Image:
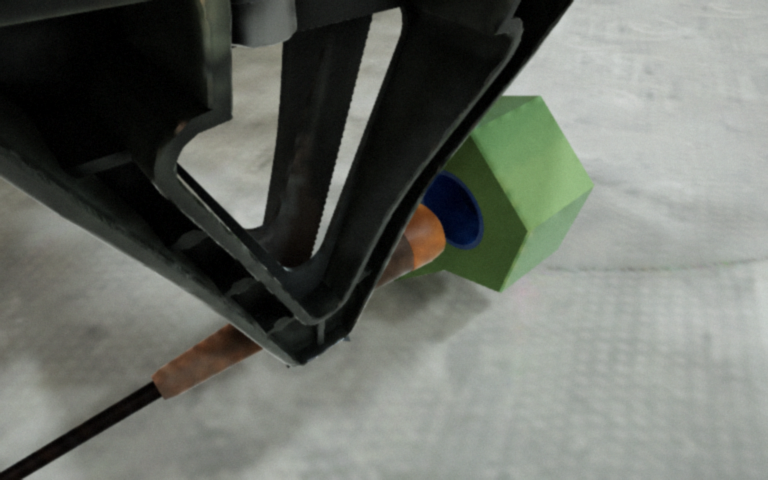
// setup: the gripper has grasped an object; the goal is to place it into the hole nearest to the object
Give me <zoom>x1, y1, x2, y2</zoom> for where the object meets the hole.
<zoom>400, 140, 540, 280</zoom>
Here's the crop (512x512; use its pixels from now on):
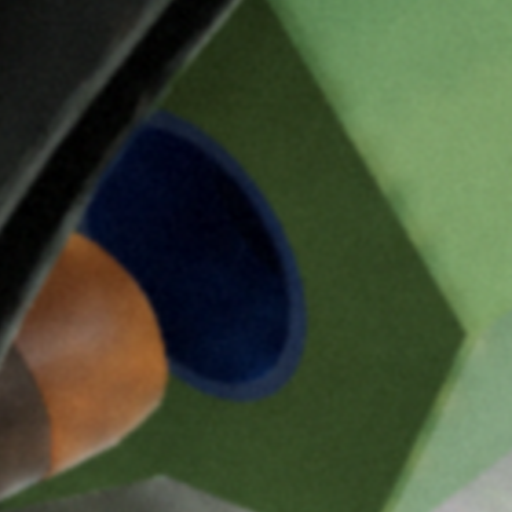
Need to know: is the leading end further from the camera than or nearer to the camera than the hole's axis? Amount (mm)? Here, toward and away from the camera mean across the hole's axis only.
Nearer, 1.7 mm
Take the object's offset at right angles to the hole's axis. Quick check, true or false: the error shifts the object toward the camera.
True
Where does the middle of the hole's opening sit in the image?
(181, 257)
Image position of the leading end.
(113, 312)
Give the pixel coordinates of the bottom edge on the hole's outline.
(257, 379)
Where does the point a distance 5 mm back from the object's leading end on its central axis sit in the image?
(52, 348)
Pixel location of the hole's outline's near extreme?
(257, 210)
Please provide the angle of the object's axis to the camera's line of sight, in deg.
58 deg
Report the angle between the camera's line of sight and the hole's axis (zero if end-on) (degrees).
55 deg
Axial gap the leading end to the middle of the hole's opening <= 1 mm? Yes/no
No
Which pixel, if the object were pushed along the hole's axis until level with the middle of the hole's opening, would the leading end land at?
(201, 258)
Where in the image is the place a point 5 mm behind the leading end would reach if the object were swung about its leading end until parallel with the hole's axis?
(53, 349)
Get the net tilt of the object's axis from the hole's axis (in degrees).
1 deg
